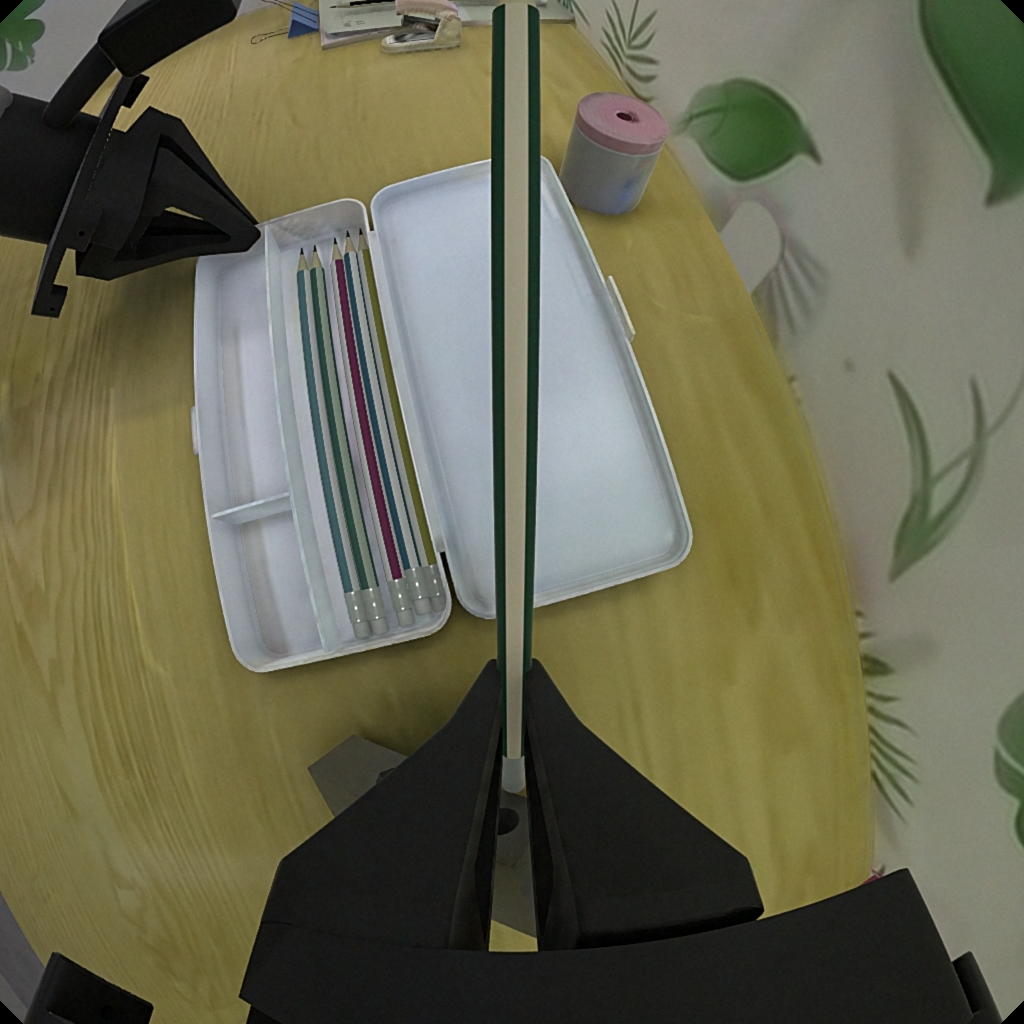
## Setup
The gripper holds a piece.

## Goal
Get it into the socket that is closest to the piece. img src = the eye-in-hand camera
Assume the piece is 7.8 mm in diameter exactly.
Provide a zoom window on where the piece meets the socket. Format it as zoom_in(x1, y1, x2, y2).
zoom_in(420, 690, 600, 870)
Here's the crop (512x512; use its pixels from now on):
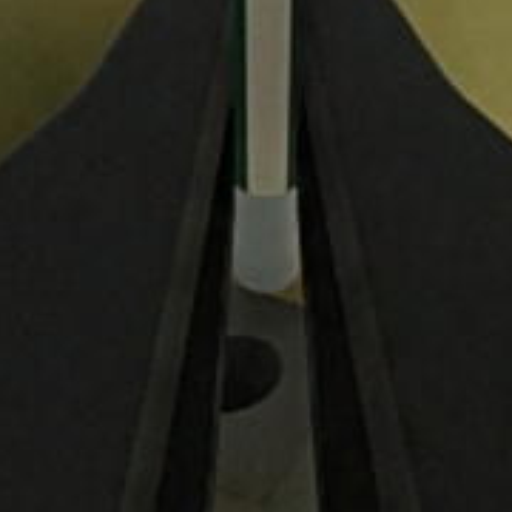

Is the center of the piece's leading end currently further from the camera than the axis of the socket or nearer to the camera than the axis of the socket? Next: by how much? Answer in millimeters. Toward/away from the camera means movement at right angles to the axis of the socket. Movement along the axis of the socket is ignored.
11 mm further

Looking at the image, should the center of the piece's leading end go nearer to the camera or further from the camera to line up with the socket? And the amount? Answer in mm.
11 mm nearer

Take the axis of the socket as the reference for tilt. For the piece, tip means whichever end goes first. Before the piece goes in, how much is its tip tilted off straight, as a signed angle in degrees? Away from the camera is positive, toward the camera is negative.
+17°

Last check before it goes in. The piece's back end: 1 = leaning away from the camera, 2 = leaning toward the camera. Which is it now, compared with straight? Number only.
2

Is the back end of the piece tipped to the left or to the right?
right

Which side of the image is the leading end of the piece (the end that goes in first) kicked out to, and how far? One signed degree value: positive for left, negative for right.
8°

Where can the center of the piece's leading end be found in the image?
[265, 269]

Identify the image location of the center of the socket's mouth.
[228, 374]

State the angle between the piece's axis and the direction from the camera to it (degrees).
32

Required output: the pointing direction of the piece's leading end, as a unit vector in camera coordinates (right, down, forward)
[0.00, 0.90, 0.44]

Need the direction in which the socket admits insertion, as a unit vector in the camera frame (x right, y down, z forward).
[0.21, 0.96, 0.20]

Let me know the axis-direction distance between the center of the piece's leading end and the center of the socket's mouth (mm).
2

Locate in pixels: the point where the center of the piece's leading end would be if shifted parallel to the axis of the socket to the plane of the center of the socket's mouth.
[269, 280]
